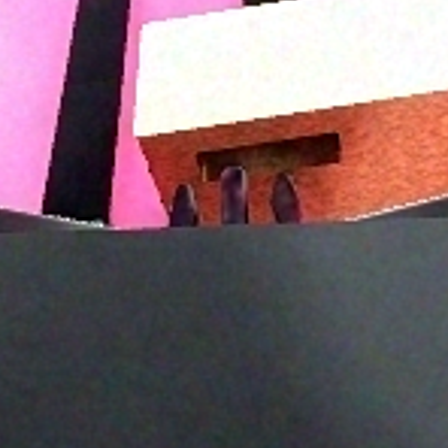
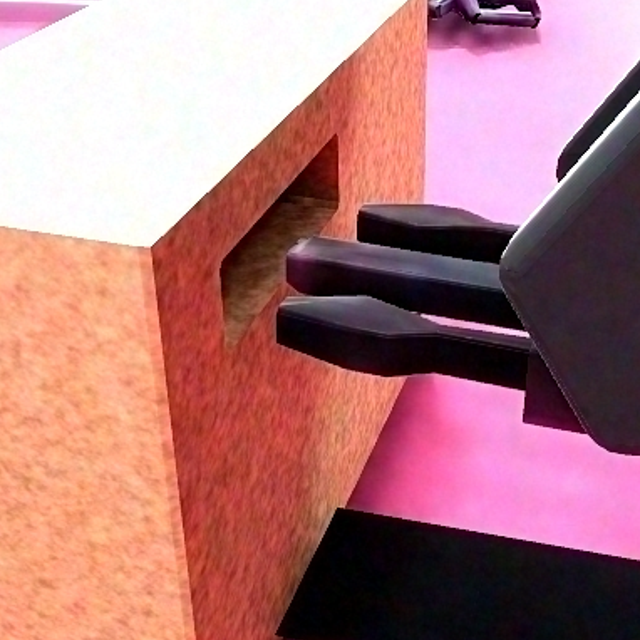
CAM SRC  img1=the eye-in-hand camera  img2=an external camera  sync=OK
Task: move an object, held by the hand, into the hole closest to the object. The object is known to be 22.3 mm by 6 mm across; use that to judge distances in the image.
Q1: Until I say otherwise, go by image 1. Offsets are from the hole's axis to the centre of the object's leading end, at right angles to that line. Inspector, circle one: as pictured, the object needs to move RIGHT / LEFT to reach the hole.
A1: Right
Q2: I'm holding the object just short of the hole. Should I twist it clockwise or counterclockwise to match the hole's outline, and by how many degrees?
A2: Counterclockwise, 3 degrees.
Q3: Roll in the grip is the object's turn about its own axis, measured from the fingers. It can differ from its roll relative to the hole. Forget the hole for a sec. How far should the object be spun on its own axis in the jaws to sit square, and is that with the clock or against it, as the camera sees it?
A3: 6 degrees with the clock
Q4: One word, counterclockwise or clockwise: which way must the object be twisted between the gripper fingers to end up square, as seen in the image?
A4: clockwise
